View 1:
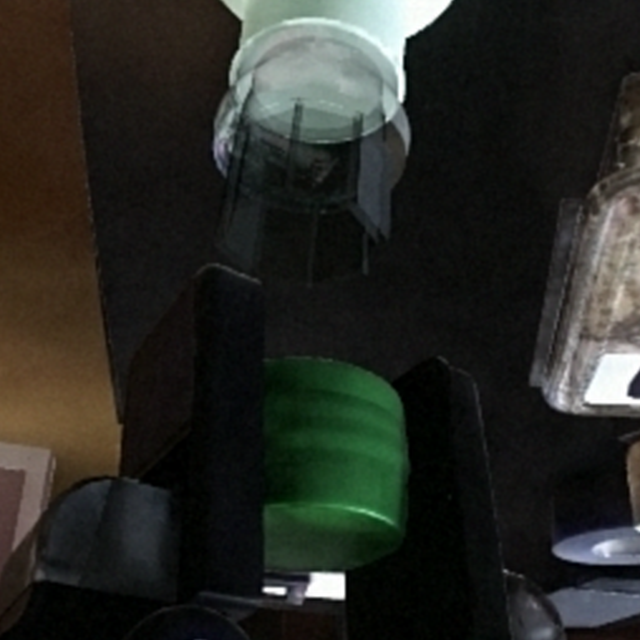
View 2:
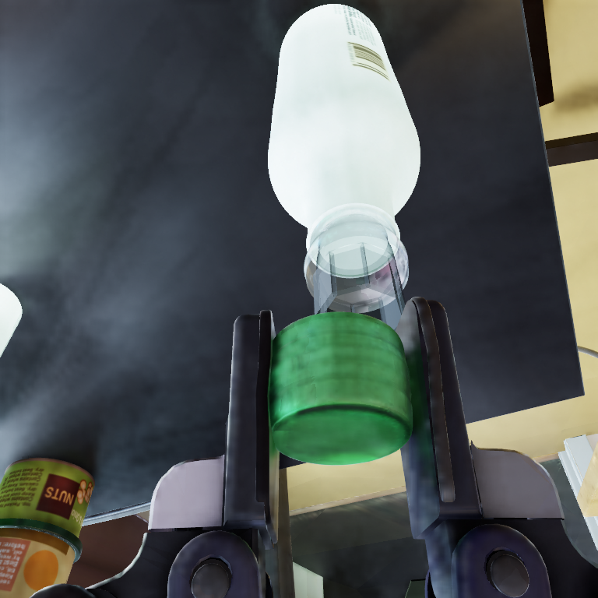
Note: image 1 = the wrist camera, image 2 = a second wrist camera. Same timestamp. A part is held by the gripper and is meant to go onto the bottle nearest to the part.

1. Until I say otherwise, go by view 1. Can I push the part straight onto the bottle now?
No. Tilt the part's tail end 3° to the left and 5° further from the camera, pivoting on its leading end. Move the part 0.0019 m to the left and 0.0112 m nearer to the camera. Then guide it straight on.
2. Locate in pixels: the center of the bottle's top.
x=299, y=241
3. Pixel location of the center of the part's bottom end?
x=298, y=408
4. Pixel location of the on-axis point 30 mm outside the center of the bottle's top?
x=275, y=482
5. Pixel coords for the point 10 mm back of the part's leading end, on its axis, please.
x=297, y=483
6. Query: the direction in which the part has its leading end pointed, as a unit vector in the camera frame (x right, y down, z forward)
[-0.01, -0.89, 0.47]
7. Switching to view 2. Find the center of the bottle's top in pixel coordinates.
x=362, y=318
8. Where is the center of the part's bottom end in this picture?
x=335, y=351
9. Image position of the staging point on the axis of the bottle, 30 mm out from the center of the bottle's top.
x=377, y=437
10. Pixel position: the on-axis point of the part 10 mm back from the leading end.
x=337, y=398
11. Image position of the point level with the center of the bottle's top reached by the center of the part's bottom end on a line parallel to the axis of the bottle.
x=330, y=290
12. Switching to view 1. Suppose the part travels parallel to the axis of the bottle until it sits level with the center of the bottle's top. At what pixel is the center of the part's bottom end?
x=309, y=291
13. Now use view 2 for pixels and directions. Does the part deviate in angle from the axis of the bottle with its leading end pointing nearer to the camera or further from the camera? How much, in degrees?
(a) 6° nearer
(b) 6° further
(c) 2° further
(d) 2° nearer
a
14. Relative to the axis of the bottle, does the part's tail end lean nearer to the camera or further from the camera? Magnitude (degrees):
6° further
